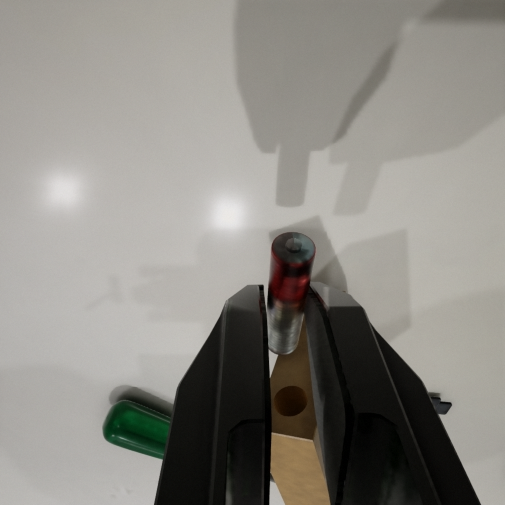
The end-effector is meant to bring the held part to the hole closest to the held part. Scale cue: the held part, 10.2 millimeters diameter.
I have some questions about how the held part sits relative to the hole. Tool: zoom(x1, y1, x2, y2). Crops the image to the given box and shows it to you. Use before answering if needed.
zoom(140, 210, 400, 470)
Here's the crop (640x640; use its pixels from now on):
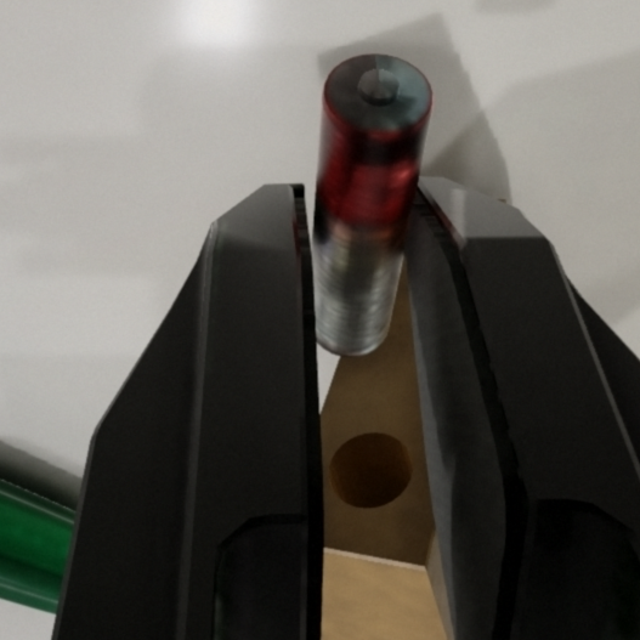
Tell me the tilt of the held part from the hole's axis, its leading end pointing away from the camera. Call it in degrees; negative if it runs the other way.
17
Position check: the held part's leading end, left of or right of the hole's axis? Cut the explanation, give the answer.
Right
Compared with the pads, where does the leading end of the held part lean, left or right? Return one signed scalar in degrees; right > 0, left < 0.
0
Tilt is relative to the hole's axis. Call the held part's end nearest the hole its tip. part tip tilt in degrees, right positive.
-12
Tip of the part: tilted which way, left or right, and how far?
12° to the left
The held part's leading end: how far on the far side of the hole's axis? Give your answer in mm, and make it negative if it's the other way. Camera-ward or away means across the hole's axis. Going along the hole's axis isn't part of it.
8.2
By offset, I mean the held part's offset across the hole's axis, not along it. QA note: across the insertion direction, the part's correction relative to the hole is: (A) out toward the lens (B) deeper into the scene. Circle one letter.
A
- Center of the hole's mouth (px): (370, 469)
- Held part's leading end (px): (347, 322)
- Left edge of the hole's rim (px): (329, 482)
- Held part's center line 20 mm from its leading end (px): (359, 233)
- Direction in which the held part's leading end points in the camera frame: [-0.01, 0.66, 0.75]
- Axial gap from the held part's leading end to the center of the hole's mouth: 17.7 mm
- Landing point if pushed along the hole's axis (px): (374, 412)
